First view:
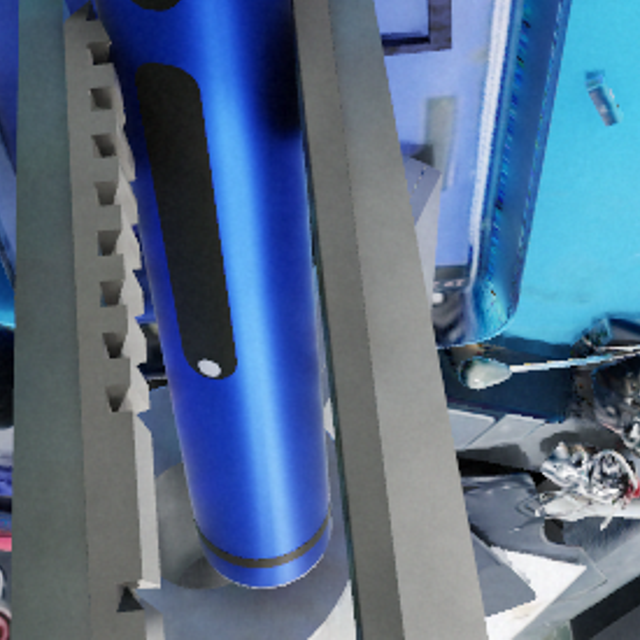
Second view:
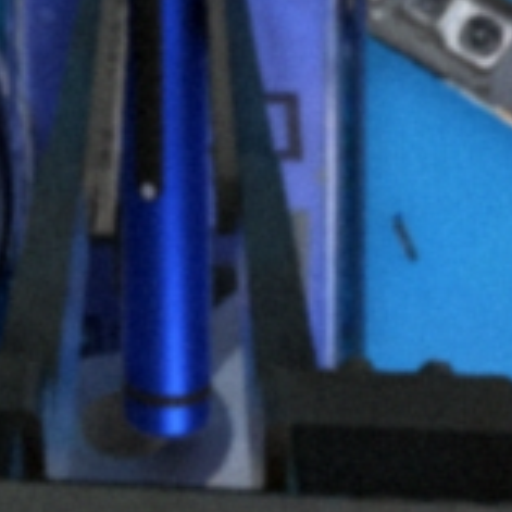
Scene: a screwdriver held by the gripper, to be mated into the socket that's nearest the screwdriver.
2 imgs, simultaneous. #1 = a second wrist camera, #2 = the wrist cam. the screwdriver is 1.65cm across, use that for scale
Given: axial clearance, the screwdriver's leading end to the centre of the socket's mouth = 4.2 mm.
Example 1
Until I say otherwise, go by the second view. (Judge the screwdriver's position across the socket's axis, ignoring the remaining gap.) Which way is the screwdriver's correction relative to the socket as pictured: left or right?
Left
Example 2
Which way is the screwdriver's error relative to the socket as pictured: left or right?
Right
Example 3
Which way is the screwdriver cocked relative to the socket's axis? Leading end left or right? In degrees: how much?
1° left
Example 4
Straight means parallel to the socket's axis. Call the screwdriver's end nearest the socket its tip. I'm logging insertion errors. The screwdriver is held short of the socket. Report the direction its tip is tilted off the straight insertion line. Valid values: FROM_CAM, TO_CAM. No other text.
TO_CAM
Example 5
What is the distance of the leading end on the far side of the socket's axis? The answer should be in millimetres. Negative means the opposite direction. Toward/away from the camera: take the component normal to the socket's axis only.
-4.3
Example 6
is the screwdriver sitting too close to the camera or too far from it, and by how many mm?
too close to the camera, 4.3 mm
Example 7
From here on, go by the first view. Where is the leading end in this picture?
[265, 534]
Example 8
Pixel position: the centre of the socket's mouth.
[203, 521]
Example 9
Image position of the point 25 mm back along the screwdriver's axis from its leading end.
[248, 408]
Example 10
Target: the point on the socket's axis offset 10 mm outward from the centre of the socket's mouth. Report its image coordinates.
[195, 491]
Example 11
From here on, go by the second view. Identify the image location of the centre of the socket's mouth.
[125, 423]
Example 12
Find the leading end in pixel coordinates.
[167, 420]
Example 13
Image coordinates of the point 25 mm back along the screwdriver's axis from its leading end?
[166, 275]
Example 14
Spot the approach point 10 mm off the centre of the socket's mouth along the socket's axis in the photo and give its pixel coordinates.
[124, 373]
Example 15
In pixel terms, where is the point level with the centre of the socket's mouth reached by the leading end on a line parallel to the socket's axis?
[167, 441]
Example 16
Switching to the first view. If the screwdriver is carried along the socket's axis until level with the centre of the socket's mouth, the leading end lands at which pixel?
[267, 546]
